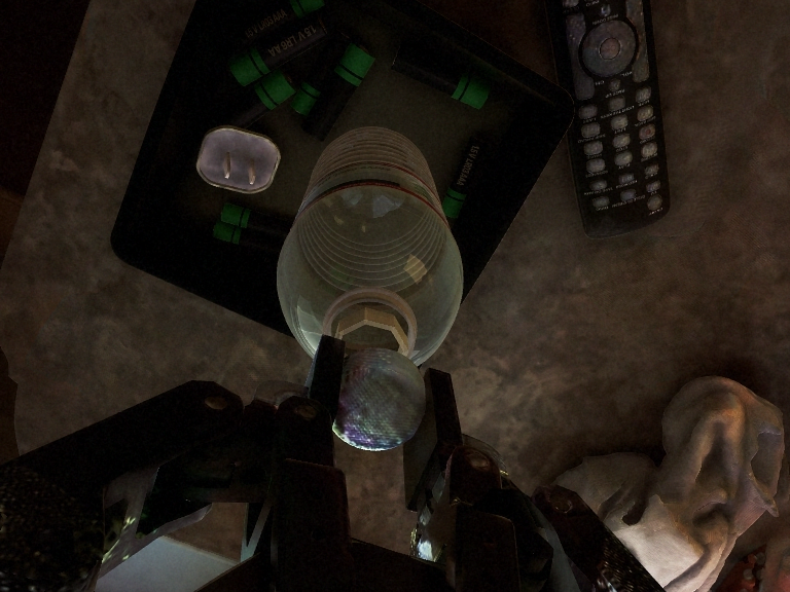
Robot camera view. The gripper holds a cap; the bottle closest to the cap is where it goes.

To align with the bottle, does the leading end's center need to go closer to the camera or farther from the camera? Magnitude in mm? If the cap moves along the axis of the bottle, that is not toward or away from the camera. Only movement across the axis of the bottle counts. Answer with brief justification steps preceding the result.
Leading end at (376, 389), bottle at (369, 354)
Gap along the axis ≈ 5.1 mm
Pushed straight on, it lands at (376, 380)
Its miss has a component of 25.7 px farther from the camera
Scale that way ≈ 3.11 px/mm
Offset = 25.7 / 3.11 = 8.3 mm
So: closer, 8.3 mm
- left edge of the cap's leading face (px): (327, 389)
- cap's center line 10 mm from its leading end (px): (375, 410)
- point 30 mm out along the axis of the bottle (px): (368, 417)
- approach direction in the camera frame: [-0.03, -0.41, 0.91]
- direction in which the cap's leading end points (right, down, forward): [-0.01, -0.42, 0.91]
